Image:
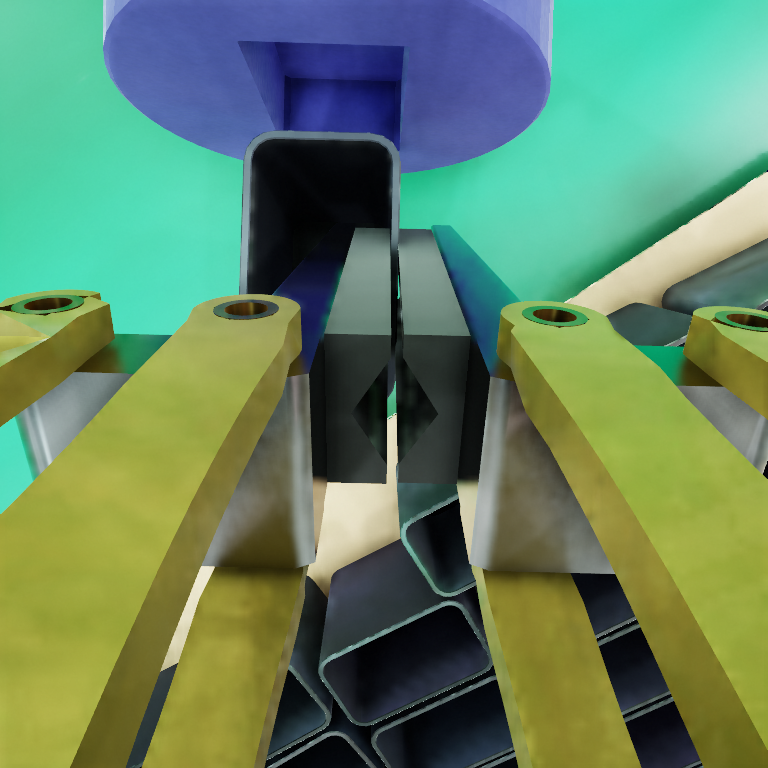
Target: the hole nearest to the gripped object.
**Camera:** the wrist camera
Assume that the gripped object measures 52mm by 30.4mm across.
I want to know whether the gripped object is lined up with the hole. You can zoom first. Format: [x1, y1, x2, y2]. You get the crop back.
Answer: [60, 0, 420, 360]
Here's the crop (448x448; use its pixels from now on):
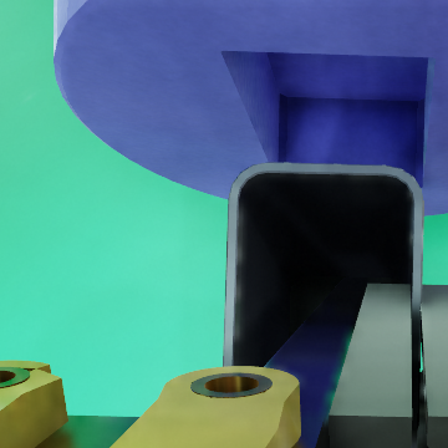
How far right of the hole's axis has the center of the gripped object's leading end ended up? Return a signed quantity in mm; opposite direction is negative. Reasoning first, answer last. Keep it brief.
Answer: Leading end at (341,227), hole at (341,134)
Gap along the axis ≈ 17.2 mm
Pushed straight in, it lands at (343,135)
Its miss has a component of 1.7 px right
Scale that way ≈ 5.29 px/mm
Offset = 1.7 / 5.29 = 0.3 mm
Answer: 0.3
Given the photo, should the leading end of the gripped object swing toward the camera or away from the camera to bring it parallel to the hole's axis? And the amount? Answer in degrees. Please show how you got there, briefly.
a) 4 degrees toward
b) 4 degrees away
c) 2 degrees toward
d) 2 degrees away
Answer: If it were straight, the gripped object would be seen about 73° from end-on
It's seen about 69° from end-on
Its rear end leans 73 - 69 = 4° toward the camera, so its leading end points away from the camera
Answer: a
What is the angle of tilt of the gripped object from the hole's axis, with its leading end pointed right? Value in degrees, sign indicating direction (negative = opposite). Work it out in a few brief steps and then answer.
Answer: Leading end at (341,227)
10 mm back along its center line: (339,278)
If it were straight, that would be at (339,279)
The difference has a component of 0.2 px left
At about 5.26 px/mm, that's 0.2 / 5.26 = 0.0 mm
Its rear end leans asin(0.0 / 10) = 0° that way
Answer: 0
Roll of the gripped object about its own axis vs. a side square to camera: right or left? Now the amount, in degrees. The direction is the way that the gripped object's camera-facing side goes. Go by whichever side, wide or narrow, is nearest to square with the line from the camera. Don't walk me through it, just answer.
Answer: Left, 5 degrees
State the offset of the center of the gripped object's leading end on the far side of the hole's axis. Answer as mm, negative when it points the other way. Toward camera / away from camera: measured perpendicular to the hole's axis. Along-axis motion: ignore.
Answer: 0.5
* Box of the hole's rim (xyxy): [220, 50, 435, 190]
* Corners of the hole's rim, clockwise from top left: (220,50), (435,57), (422,190), (278,185)
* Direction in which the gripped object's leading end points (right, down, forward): [0.02, -1.00, 0.03]
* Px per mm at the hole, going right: 5.3
